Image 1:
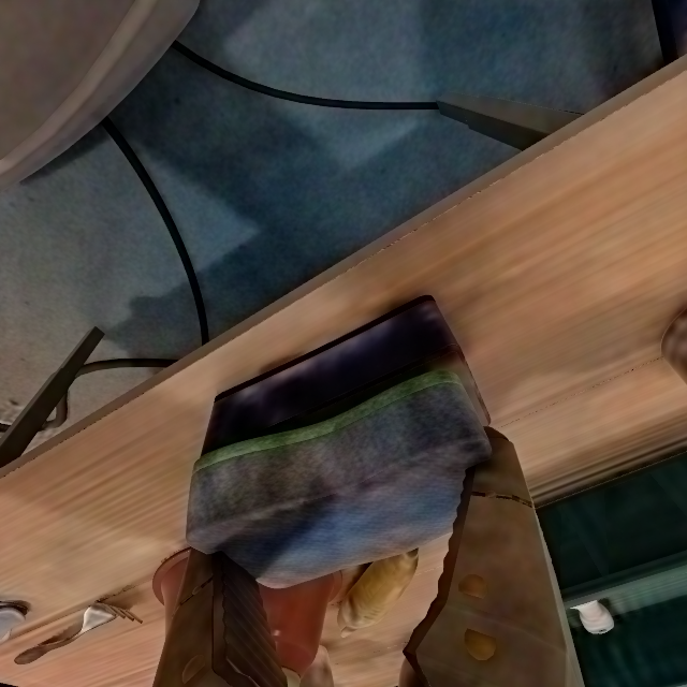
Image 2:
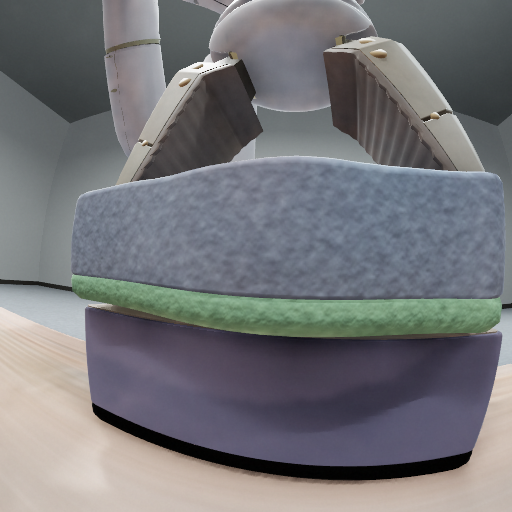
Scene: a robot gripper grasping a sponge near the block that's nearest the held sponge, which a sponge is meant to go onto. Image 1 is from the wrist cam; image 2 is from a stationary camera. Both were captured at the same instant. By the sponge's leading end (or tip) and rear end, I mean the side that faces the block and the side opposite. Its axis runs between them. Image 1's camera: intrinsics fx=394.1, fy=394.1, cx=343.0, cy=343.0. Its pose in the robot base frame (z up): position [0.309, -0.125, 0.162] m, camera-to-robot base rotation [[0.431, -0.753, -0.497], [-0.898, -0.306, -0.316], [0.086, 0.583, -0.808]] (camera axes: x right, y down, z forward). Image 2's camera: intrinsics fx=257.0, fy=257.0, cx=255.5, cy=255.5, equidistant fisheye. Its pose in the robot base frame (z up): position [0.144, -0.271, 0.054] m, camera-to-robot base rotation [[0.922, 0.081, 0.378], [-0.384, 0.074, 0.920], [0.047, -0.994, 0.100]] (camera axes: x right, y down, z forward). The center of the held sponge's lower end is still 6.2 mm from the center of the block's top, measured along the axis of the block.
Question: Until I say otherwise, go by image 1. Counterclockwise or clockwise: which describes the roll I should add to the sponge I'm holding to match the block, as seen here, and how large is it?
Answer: Counterclockwise, 6°.
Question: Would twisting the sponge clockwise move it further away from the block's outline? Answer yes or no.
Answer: Yes
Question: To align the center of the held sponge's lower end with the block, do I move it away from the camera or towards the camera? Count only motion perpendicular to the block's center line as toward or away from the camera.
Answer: towards
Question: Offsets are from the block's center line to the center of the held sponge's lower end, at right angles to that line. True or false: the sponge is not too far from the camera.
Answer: False
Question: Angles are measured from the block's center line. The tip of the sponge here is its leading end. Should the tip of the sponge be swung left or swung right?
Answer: It should be swung right.
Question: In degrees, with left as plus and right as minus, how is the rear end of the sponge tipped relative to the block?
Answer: -3°
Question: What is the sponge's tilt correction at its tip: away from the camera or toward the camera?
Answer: The tip needs 6° away from the camera.
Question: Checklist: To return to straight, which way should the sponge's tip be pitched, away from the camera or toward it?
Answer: The tip should be pitched 6° away from the camera.
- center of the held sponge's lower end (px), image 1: (348, 457)
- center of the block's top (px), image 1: (347, 443)
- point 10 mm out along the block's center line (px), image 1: (349, 460)
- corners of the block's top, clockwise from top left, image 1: (194, 459), (458, 342), (494, 427), (265, 516)
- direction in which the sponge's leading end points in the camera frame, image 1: [-0.14, -0.65, 0.74]
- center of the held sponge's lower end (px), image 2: (280, 300)
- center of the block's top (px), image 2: (284, 318)
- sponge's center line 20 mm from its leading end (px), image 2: (282, 237)
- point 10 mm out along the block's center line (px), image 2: (285, 288)
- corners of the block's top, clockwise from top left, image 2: (79, 304), (168, 299), (431, 312), (511, 331)
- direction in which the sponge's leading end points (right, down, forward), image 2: [-0.03, 1.00, 0.01]
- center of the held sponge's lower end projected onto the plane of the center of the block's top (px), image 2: (279, 319)
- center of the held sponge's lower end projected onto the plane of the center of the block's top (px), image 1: (347, 447)
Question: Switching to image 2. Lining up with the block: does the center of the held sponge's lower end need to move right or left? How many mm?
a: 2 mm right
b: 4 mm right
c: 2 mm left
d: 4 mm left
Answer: a
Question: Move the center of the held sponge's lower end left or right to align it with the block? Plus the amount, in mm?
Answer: 2 mm right
